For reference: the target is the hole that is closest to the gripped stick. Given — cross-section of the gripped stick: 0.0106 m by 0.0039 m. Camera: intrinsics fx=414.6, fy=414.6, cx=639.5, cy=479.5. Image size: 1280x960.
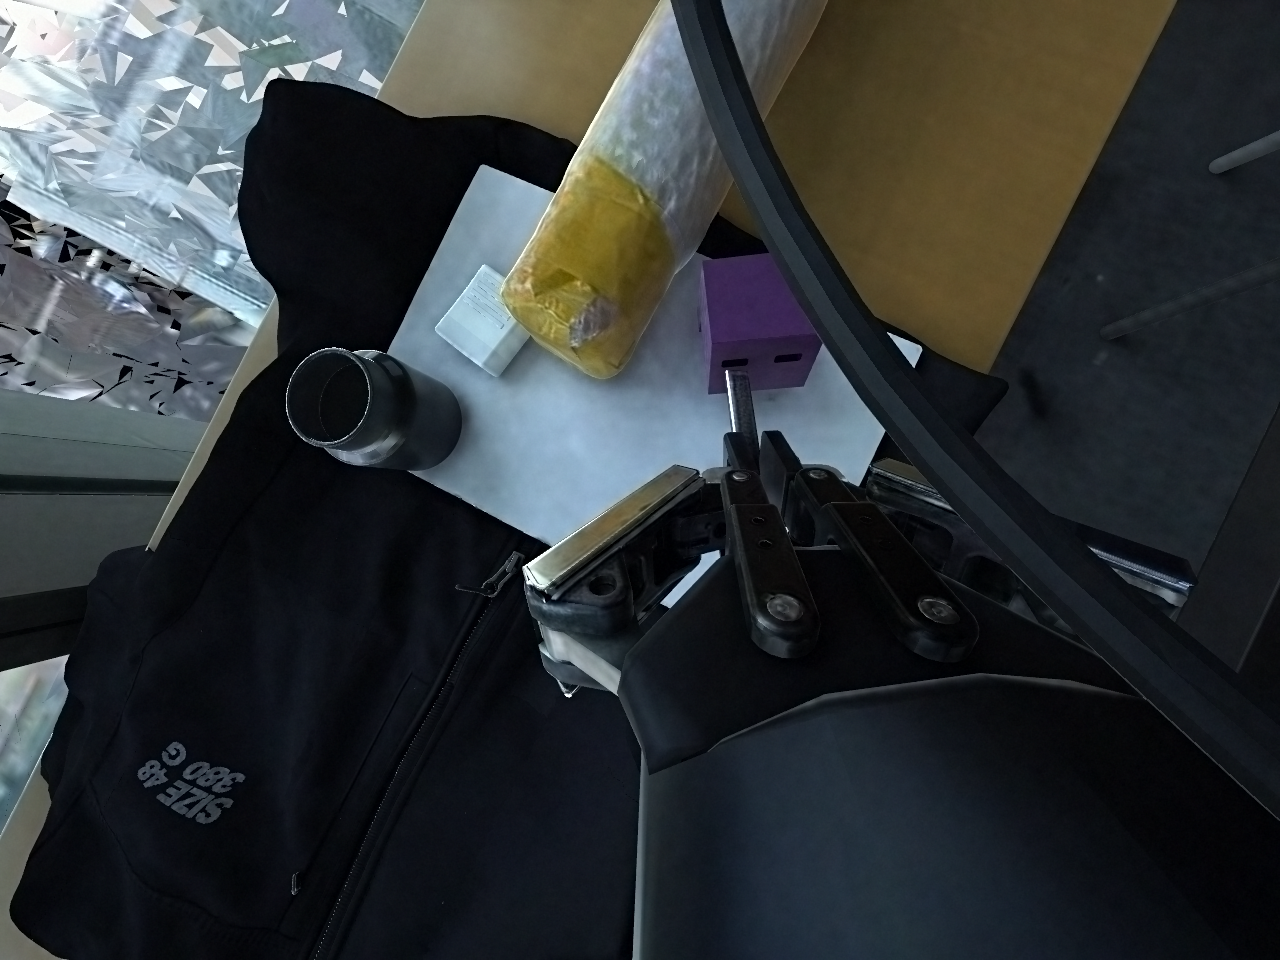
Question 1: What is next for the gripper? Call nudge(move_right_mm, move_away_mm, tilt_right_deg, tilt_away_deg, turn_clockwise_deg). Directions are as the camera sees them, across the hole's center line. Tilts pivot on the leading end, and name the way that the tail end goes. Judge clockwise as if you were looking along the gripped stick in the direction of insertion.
nudge(0.1, 0.1, 0, 1, -13)

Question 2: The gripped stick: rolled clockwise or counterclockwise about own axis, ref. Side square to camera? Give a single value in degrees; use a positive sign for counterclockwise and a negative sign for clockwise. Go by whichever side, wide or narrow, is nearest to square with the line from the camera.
-23

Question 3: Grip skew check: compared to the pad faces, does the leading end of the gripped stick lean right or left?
Left

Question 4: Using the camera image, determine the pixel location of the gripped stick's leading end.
(735, 372)

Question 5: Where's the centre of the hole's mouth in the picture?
(734, 363)

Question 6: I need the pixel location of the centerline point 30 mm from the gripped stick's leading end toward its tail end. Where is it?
(743, 429)

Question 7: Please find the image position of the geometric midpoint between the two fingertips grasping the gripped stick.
(750, 453)

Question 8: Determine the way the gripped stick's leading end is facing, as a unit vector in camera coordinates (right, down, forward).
[-0.02, -0.92, 0.38]

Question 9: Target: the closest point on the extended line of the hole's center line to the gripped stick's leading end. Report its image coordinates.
(736, 372)

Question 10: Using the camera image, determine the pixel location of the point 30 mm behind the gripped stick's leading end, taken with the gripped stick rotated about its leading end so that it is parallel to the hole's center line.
(743, 429)

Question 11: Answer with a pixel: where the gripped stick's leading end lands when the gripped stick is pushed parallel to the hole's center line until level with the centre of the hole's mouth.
(734, 362)

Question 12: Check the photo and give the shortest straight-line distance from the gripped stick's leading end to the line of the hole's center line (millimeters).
0.2 mm
